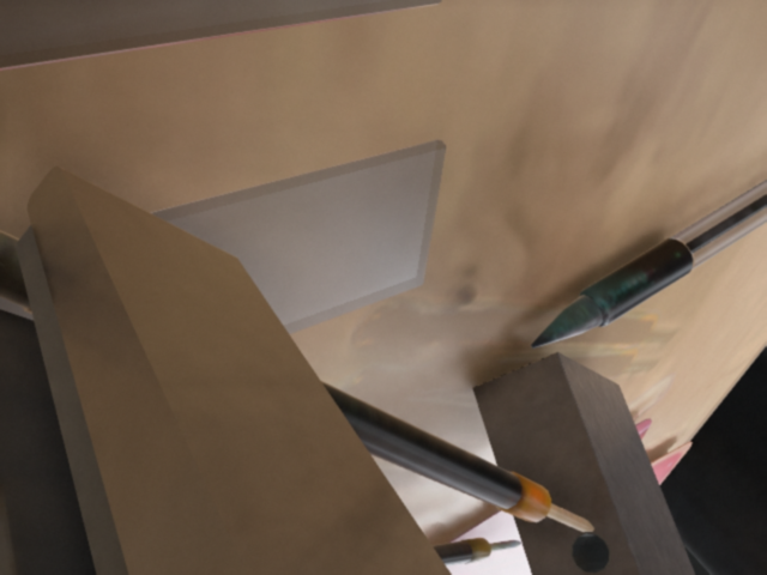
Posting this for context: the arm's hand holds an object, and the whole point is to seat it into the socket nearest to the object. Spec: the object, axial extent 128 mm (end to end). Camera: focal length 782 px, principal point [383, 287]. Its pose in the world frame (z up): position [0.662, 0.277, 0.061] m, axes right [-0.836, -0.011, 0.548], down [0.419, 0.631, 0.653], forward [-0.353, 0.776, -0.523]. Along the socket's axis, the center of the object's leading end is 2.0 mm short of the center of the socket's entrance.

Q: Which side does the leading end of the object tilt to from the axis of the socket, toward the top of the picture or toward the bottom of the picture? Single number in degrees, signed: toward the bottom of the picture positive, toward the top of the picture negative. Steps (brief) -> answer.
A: Leading end at [591, 528]
50 mm back along its center line: [432, 457]
If it were straight, that would be at [480, 535]
The difference has a component of 85.2 px toward the top of the picture
At about 7.78 px/mm, that's 85.2 / 7.78 = 11.0 mm
Its back end leans asin(11.0 / 50) = 13° that way, so its leading end points toward the bottom of the picture
Answer: 13
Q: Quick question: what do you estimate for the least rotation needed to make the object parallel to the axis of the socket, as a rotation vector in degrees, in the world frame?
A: [-12, -9, 1]
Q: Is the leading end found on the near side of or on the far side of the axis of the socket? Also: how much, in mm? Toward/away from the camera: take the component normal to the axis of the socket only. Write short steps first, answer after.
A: Leading end at [591, 528], socket at [590, 553]
Gap along the axis ≈ 2.0 mm
Pushed straight in, it lands at [594, 528]
Its miss has a component of 8.4 px to the near side
Scale that way ≈ 5.39 px/mm
Offset = 8.4 / 5.39 = 1.6 mm
Answer: 1.6 mm to the near side
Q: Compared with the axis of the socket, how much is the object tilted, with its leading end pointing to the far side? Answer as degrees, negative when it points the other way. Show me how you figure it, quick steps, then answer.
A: Leading end at [591, 528]
50 mm back along its center line: [432, 457]
If it were straight, that would be at [480, 535]
The difference has a component of 43.3 px to the far side
At about 6.84 px/mm, that's 43.3 / 6.84 = 6.3 mm
Its back end leans asin(6.3 / 50) = 7° that way, so its leading end points to the near side
Answer: -7
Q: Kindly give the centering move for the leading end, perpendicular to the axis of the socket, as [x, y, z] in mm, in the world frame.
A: [2.8, 2.2, 2.6]
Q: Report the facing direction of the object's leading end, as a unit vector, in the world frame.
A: [-0.58, 0.77, 0.25]
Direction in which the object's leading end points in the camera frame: [0.62, 0.41, 0.67]
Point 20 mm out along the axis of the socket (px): [555, 558]
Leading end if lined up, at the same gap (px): [587, 553]
